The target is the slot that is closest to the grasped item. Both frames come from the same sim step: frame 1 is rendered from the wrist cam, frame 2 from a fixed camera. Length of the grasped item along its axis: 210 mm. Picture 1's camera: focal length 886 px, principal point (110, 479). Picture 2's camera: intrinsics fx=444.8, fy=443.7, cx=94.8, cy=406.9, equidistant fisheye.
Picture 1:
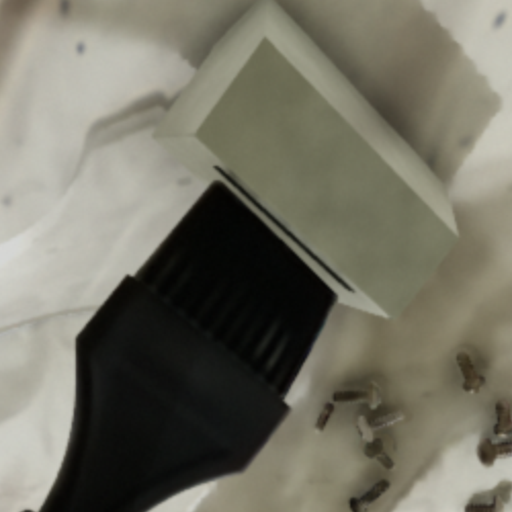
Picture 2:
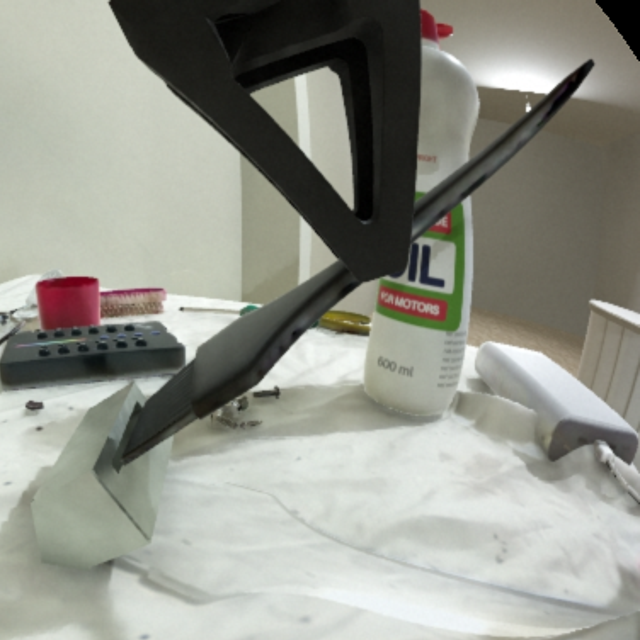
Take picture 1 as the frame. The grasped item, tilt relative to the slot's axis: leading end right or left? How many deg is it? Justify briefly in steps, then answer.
Leading end at (281, 239)
50 mm back along its center line: (149, 419)
If it were straight, that would be at (147, 418)
The difference has a component of 1.9 px right
At about 4.38 px/mm, that's 1.9 / 4.38 = 0.4 mm
Its rear end leans asin(0.4 / 50) = 0° that way
Answer: 0°
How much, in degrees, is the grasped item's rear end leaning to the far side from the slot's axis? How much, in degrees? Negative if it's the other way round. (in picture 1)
-7
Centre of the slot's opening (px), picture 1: (286, 231)
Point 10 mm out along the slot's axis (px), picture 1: (259, 268)
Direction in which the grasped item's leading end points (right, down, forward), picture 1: [0.59, -0.81, 0.00]
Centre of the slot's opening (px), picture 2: (129, 433)
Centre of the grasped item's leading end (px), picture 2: (134, 430)
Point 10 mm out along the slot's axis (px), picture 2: (154, 418)
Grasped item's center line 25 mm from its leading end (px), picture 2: (194, 387)
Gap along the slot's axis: 2.0 mm
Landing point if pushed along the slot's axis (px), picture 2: (129, 433)
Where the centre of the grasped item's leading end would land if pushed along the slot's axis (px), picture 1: (287, 232)
